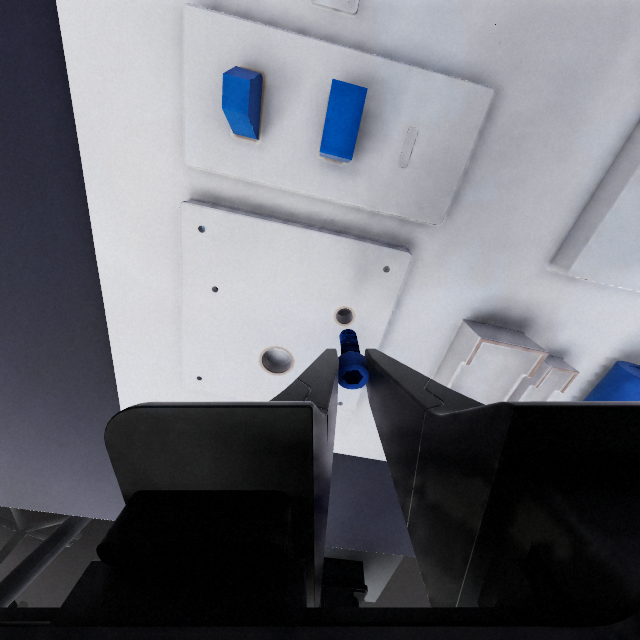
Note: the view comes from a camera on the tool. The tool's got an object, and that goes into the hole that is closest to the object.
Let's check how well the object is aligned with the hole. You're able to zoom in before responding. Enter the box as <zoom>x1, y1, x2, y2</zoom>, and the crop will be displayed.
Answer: <zoom>310, 280, 410, 380</zoom>
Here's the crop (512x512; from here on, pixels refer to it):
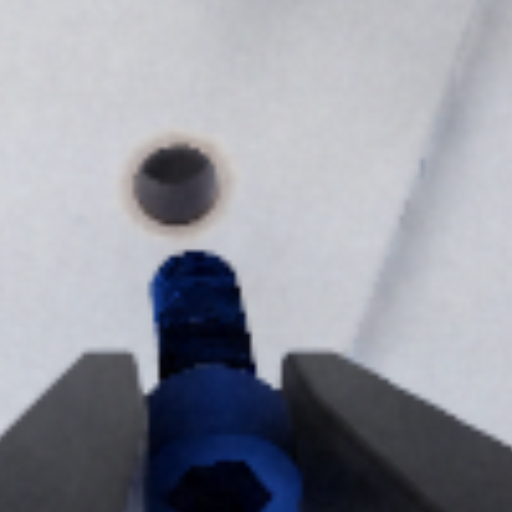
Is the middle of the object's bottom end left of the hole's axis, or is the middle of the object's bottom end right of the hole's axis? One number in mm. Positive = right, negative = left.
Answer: 0
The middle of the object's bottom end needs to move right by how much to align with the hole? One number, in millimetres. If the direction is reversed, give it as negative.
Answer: 0
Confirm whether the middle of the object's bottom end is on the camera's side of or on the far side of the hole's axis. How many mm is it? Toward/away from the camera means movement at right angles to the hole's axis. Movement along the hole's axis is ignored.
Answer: Camera's side, 2 mm
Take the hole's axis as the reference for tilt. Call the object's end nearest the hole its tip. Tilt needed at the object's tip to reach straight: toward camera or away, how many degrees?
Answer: Away, 3°
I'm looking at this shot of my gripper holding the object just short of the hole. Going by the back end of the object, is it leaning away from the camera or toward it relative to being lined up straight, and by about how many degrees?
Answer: Away from the camera, 3°
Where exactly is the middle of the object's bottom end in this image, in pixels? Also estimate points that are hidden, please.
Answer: (193, 284)
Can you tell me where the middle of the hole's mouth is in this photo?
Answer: (176, 186)
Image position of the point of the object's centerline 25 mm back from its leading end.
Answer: (216, 469)
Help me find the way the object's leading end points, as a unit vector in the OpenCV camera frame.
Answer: [0.02, -0.50, 0.87]
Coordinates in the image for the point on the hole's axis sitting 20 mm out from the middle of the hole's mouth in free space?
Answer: (188, 282)
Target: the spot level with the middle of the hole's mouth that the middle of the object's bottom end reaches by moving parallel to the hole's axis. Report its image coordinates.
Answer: (178, 171)
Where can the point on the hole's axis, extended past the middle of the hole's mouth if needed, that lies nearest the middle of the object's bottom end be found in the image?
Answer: (191, 301)
